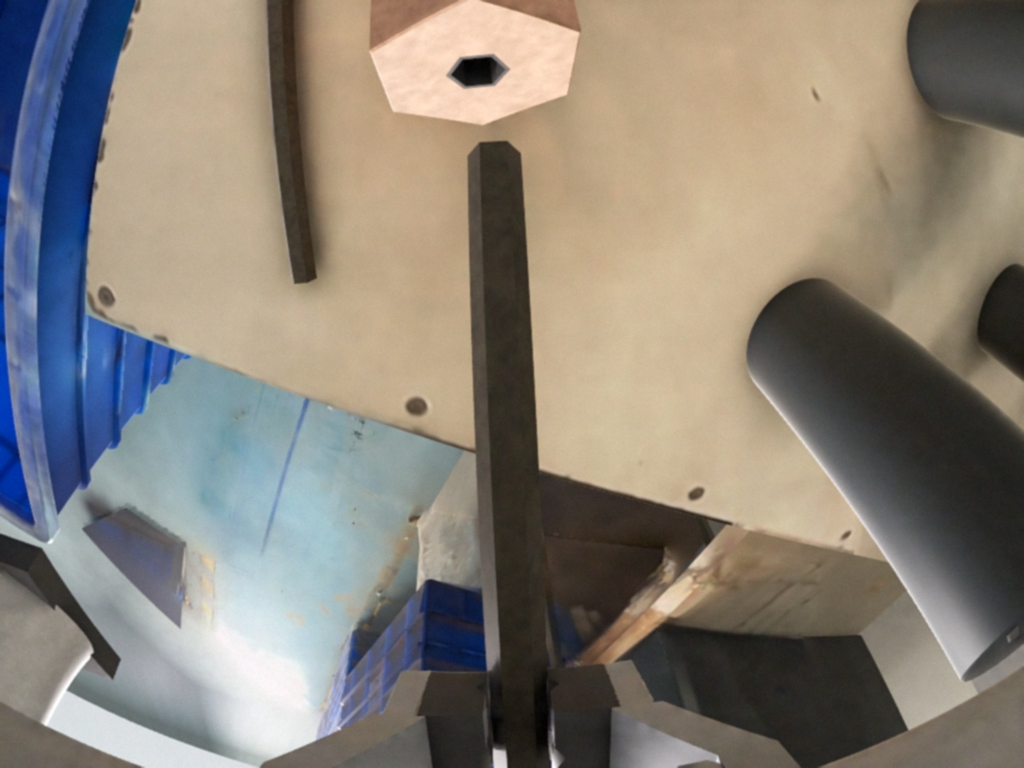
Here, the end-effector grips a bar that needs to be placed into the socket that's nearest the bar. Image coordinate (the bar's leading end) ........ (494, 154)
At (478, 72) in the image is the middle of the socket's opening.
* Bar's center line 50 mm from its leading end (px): (505, 419)
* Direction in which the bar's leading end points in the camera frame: [-0.05, -0.99, 0.14]
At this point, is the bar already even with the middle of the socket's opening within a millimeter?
No
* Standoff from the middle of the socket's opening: 23.9 mm
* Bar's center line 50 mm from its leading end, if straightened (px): (522, 418)
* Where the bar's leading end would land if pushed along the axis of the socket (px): (483, 58)
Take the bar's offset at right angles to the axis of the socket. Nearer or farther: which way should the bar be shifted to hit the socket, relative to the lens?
Farther
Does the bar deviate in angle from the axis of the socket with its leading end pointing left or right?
Right
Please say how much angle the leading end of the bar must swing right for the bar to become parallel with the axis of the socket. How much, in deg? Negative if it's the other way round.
-3
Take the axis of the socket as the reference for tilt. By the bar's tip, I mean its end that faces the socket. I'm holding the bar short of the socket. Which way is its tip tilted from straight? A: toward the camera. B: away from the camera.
B
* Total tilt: 8°
